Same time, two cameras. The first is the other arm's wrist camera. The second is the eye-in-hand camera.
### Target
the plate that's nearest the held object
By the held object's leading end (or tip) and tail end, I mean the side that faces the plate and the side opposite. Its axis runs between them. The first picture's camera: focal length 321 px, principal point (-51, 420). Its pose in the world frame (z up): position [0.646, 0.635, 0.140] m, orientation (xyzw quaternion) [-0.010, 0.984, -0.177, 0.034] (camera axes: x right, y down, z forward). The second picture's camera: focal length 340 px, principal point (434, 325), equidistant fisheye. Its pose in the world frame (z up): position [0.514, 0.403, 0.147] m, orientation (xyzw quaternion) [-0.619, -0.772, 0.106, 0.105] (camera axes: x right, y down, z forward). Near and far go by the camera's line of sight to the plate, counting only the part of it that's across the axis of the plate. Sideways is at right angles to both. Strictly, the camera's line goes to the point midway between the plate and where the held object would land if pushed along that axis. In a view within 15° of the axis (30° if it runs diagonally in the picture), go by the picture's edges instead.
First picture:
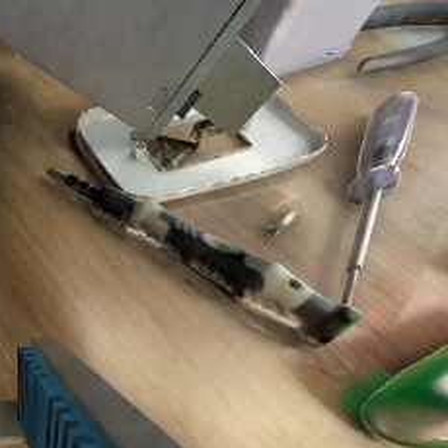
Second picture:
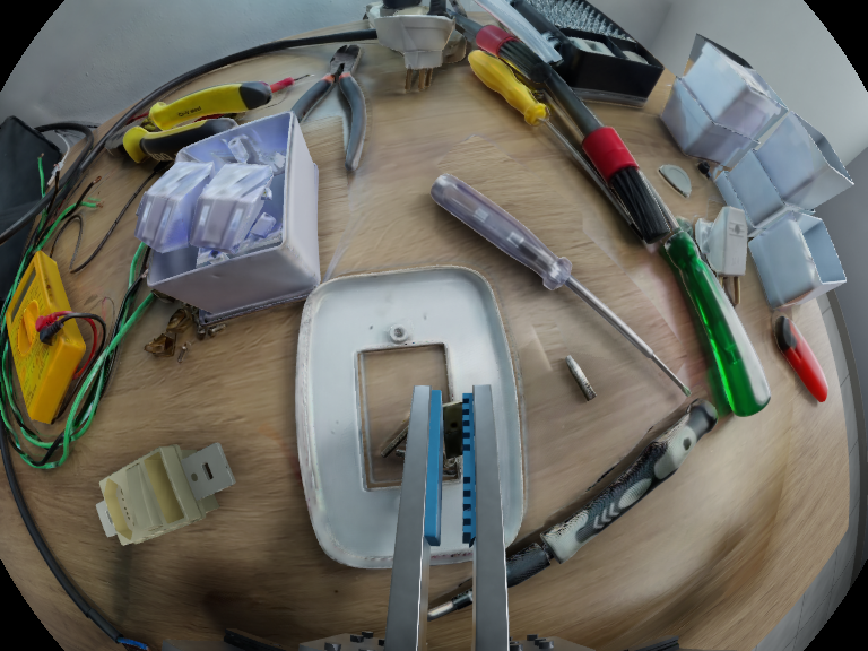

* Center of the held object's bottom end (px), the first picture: (211, 132)
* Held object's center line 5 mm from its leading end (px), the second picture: (454, 430)
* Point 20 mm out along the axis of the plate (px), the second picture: (403, 413)
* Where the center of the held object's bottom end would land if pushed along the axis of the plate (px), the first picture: (200, 150)
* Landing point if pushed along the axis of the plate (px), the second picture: (451, 428)
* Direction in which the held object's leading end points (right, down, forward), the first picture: [0.22, 0.33, 0.92]
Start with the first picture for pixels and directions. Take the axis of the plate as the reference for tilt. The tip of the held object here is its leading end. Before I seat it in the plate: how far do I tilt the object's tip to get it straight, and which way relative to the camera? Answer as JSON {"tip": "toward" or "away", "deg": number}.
{"tip": "toward", "deg": 5}
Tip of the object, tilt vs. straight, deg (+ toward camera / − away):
-5°
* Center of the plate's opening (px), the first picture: (195, 130)
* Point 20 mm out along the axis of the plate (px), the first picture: (219, 87)
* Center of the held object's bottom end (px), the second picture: (453, 428)
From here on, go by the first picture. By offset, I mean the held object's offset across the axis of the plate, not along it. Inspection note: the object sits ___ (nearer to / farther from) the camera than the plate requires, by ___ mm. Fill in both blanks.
Nearer to, 16.8 mm
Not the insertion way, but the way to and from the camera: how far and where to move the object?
16.8 mm farther from the camera
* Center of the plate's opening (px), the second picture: (406, 415)
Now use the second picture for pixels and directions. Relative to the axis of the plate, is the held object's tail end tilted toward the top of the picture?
No
